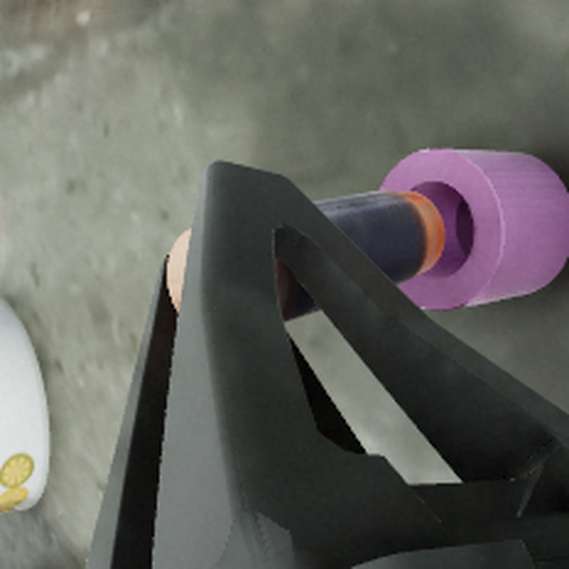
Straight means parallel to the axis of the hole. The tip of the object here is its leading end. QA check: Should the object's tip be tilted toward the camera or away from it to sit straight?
The tip should be tilted 5° toward the camera.

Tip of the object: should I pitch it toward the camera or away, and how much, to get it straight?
Toward, 5°

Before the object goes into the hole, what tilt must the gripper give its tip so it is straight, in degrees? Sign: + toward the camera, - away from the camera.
+5°

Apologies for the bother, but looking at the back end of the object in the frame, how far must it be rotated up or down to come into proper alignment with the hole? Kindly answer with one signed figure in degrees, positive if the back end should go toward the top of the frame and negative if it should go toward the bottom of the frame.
+5°
